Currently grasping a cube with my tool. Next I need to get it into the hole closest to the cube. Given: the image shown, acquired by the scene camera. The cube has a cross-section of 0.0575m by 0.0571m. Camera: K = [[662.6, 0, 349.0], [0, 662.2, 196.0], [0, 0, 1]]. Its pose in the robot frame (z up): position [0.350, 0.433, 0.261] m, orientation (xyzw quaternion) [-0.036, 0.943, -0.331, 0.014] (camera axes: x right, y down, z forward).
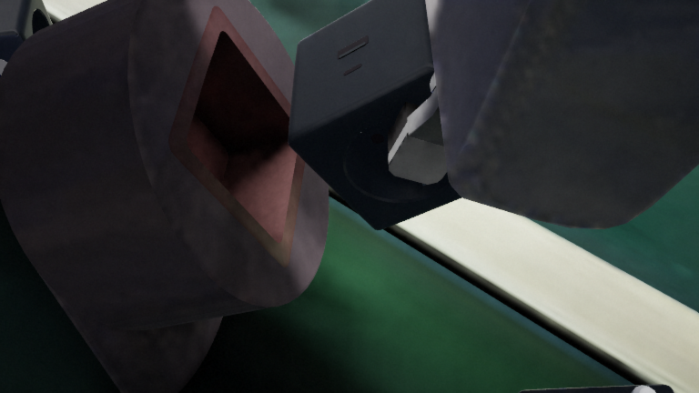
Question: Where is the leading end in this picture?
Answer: (333, 138)
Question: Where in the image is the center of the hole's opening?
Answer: (251, 137)
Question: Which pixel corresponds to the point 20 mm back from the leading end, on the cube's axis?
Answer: (377, 117)
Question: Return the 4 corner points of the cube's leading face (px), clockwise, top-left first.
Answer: (293, 45), (370, 133), (372, 232), (283, 146)
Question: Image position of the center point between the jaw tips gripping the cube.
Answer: (402, 94)
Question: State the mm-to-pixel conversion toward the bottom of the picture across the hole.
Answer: 2.8
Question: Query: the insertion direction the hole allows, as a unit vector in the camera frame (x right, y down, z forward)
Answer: [-0.90, 0.22, 0.38]
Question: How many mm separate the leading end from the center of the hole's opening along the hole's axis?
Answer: 21.3 mm
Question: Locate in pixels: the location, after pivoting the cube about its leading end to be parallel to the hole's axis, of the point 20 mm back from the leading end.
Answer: (381, 125)
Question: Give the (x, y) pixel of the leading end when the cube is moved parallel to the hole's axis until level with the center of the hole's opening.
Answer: (284, 152)
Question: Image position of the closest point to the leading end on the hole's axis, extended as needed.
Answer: (303, 121)
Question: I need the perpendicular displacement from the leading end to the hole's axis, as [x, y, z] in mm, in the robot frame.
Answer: [9.1, 10.4, 18.9]
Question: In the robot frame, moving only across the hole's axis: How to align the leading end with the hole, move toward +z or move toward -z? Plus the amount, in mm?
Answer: 18.9 mm +z
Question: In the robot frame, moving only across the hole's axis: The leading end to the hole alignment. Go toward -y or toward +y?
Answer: +y
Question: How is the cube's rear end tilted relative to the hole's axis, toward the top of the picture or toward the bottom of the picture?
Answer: up
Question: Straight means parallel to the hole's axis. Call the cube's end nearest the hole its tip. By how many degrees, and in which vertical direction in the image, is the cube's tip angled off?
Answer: 9° down
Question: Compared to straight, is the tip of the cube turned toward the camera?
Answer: No
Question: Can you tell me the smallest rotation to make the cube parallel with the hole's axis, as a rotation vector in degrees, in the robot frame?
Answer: [-2, -8, -4]
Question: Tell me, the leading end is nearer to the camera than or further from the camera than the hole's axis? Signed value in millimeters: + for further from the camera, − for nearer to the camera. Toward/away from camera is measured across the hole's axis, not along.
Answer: 21.6
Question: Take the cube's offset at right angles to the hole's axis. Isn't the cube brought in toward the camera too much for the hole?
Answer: No
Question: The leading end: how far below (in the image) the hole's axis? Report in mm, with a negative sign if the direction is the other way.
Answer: 9.1
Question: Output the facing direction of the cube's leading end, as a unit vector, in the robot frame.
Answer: [0.83, 0.08, -0.55]
